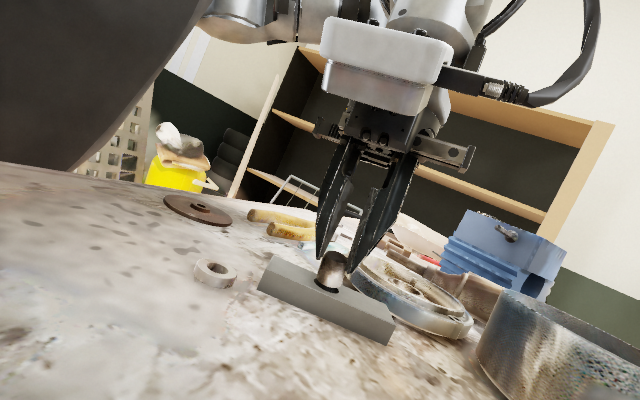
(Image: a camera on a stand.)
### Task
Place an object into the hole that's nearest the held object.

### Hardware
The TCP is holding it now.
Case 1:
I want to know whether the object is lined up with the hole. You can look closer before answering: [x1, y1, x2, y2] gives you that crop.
[290, 230, 390, 330]
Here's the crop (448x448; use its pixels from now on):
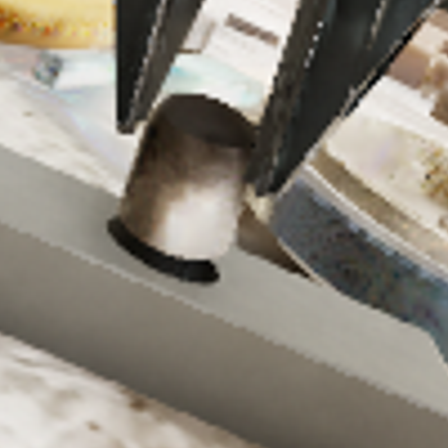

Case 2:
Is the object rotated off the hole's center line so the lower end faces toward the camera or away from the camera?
Away

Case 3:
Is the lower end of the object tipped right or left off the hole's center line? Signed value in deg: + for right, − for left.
5

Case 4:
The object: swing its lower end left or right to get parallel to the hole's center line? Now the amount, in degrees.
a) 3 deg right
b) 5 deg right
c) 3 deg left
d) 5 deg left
d

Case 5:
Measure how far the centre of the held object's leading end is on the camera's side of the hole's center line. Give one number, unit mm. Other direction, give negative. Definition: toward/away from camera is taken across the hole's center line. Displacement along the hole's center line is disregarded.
-1
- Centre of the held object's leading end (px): (173, 223)
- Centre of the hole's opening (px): (162, 248)
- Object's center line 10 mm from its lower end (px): (195, 161)
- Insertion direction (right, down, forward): [-0.41, 0.91, 0.09]
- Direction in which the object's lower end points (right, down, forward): [-0.29, 0.93, 0.24]
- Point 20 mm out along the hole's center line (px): (222, 120)
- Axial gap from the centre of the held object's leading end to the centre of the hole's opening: 4 mm
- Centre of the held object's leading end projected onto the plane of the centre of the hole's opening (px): (163, 246)
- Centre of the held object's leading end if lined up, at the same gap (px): (173, 225)
